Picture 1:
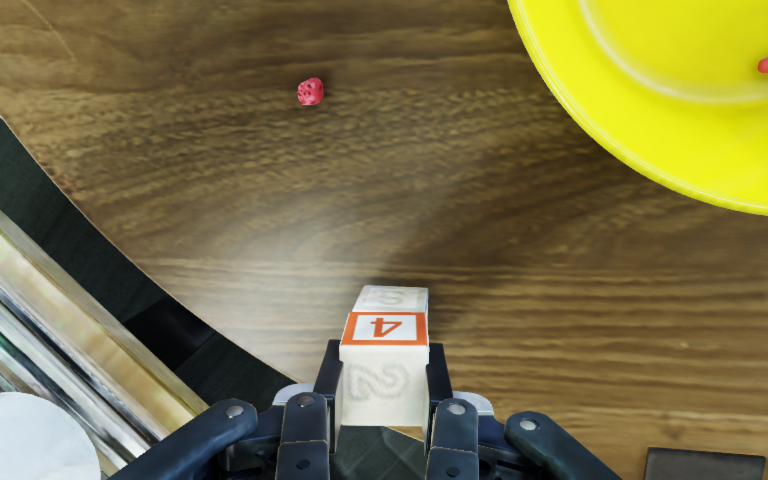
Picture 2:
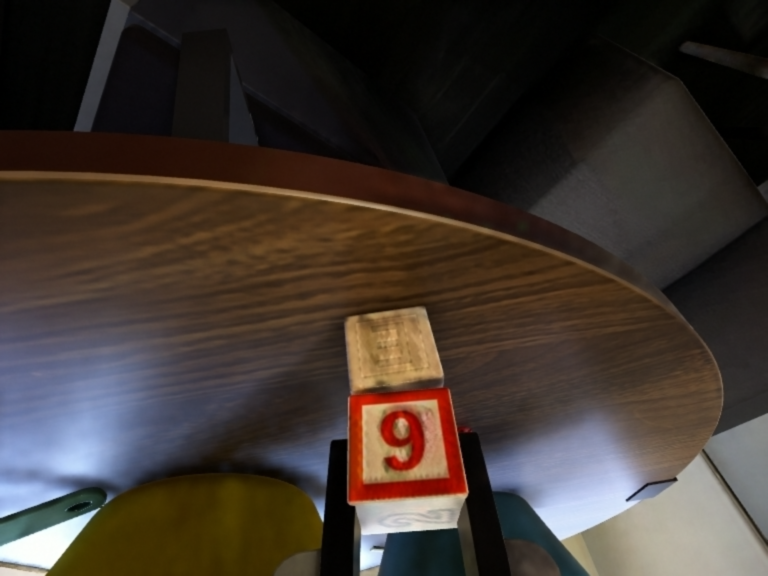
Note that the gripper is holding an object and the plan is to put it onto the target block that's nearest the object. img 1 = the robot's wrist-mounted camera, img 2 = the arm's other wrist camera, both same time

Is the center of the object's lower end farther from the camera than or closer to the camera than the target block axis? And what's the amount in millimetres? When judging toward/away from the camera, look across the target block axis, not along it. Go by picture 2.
0.3 mm farther

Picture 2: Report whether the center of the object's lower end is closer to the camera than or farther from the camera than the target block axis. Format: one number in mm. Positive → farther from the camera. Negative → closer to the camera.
0.3

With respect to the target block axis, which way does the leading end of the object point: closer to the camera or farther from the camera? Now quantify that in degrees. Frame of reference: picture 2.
1.3 degrees farther

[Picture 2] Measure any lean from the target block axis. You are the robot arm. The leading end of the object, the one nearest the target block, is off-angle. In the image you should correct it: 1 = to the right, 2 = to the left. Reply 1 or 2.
2

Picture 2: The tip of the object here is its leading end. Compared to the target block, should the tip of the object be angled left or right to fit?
Left.

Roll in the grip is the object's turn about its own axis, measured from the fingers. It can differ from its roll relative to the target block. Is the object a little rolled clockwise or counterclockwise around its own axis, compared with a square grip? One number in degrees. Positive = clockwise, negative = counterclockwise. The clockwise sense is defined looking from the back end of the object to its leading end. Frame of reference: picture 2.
-1.7
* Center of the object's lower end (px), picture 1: (387, 347)
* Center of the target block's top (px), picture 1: (387, 345)
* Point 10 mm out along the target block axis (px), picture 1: (384, 356)
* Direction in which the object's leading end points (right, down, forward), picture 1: [0.04, -0.24, 0.97]
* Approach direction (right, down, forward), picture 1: [0.12, -0.22, 0.97]
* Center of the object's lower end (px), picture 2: (400, 413)
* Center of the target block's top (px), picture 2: (399, 406)
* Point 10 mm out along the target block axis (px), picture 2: (404, 436)
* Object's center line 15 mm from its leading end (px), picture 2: (403, 461)
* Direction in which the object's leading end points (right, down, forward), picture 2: [-0.05, -0.72, 0.70]
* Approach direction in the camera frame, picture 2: [-0.13, -0.72, 0.68]
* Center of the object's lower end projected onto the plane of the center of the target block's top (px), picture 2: (398, 407)
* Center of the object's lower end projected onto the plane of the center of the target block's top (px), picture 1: (387, 345)

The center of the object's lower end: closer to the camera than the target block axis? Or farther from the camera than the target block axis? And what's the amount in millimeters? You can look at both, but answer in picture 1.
0.3 mm closer
